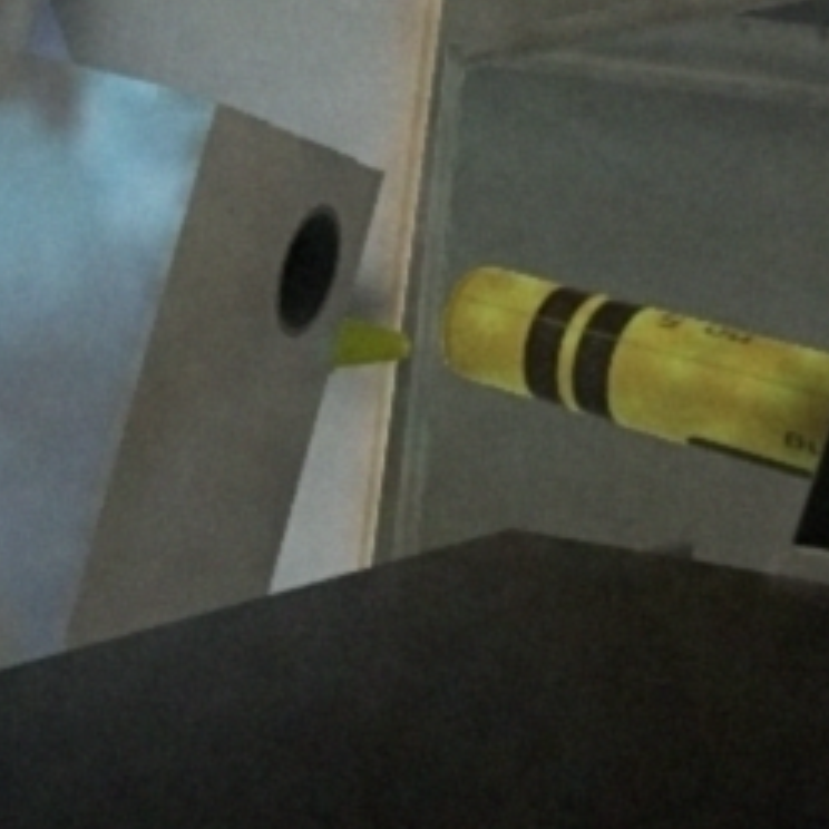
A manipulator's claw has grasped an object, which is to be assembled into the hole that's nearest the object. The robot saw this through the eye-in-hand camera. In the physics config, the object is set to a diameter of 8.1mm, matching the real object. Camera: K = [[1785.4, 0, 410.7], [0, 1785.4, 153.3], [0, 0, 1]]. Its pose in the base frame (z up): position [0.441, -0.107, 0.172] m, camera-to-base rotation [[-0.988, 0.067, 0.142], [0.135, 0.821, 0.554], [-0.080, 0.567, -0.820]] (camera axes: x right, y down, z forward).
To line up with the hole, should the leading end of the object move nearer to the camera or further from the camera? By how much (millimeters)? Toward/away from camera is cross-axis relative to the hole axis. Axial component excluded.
4.4 mm further

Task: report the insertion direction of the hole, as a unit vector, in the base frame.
[0.93, -0.10, -0.36]

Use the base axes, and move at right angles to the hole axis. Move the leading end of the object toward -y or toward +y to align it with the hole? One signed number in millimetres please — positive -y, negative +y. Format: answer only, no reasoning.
-2.9

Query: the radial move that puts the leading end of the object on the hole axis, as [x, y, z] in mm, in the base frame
[-0.9, 2.9, -3.2]

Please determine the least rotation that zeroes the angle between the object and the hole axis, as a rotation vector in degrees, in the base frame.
[-4, -9, -8]

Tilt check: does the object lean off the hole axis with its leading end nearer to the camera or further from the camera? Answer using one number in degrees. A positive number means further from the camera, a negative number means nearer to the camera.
13

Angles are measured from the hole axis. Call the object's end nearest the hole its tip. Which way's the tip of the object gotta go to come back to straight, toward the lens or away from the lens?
Toward
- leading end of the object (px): (471, 319)
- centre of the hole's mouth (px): (309, 271)
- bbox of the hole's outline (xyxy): [280, 213, 337, 328]
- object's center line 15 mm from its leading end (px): (654, 371)
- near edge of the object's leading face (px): (441, 311)
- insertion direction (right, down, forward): [-0.90, -0.22, 0.37]
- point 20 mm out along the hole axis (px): (548, 338)
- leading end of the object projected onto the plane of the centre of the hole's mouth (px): (285, 267)
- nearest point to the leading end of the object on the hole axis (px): (490, 322)
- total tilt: 13 deg
